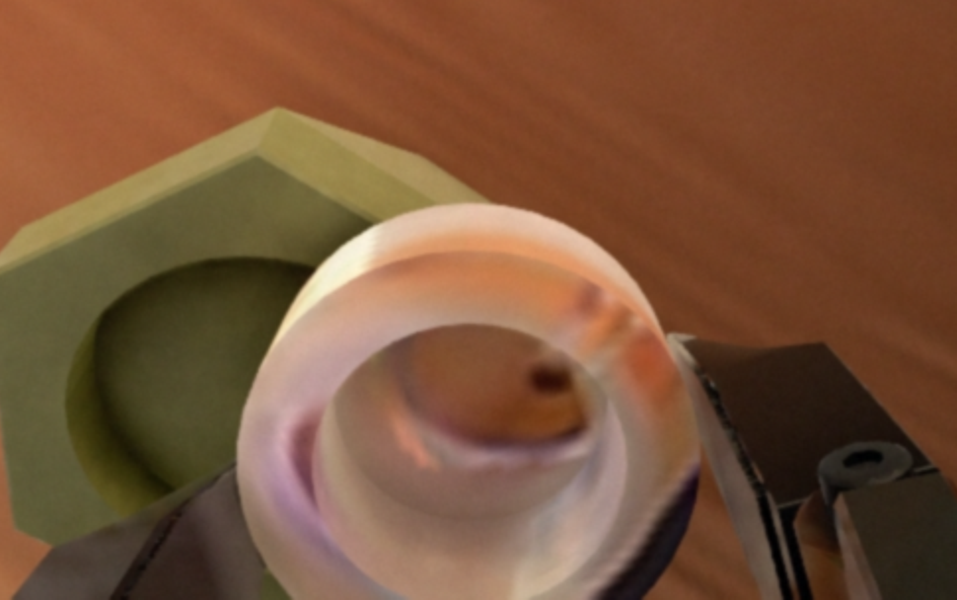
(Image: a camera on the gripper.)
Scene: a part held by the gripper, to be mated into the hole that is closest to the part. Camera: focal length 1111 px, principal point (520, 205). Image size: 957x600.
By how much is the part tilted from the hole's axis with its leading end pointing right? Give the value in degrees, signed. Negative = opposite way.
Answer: 1
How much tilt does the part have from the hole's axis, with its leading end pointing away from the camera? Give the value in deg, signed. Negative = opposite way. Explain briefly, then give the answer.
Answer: If it were straight, the part would be seen about 35° from end-on
It's seen about 25° from end-on
Its tail end leans 35 - 25 = 10° closer to the camera, so its leading end points farther from the camera
Answer: 10
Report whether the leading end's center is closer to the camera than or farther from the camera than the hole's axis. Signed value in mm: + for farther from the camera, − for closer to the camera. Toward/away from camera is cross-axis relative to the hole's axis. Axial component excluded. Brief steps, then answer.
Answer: Leading end at (471, 397), hole at (261, 426)
Gap along the axis ≈ 6.7 mm
Pushed straight in, it lands at (472, 367)
Its miss has a component of 91.0 px closer to the camera
Scale that way ≈ 6.39 px/mm
Offset = 91.0 / 6.39 = 14.2 mm
Answer: -14.2
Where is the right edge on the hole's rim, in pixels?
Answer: (451, 455)
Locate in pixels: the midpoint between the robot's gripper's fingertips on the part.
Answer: (472, 407)
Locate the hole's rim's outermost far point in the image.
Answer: (242, 572)
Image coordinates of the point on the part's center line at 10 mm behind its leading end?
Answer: (471, 434)
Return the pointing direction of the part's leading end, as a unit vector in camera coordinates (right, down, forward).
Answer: [-0.04, -0.25, 0.97]
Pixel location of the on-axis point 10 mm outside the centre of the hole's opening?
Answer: (246, 475)
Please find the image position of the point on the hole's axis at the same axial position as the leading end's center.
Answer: (251, 458)
